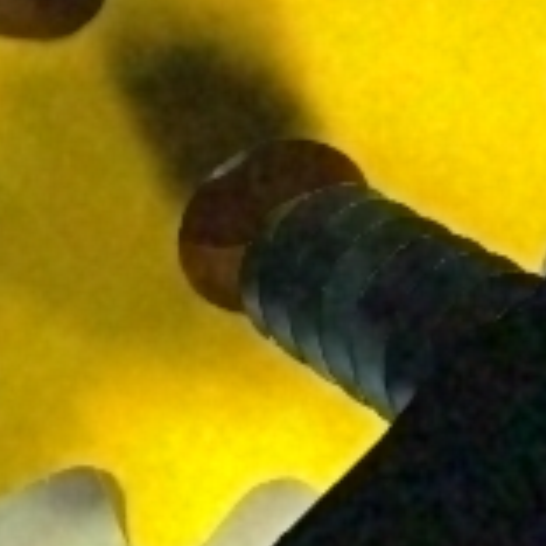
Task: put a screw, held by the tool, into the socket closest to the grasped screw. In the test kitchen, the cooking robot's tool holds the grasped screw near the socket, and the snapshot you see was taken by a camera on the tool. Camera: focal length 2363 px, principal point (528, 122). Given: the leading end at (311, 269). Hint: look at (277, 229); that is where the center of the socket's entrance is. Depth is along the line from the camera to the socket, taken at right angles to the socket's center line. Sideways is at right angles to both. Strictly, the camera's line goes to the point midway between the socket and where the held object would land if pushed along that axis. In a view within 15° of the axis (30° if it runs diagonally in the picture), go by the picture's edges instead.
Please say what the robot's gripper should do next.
Tilt the screw's back end 13.8° to the left and 8.9° away from the viewer, pivoting on its leading end. Then guide it straight in.
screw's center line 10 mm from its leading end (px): (386, 314)
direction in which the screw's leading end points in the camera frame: [-0.53, -0.22, 0.82]
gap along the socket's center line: 5 mm
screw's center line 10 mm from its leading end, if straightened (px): (365, 355)
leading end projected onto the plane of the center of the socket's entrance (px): (286, 228)
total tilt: 16.4°
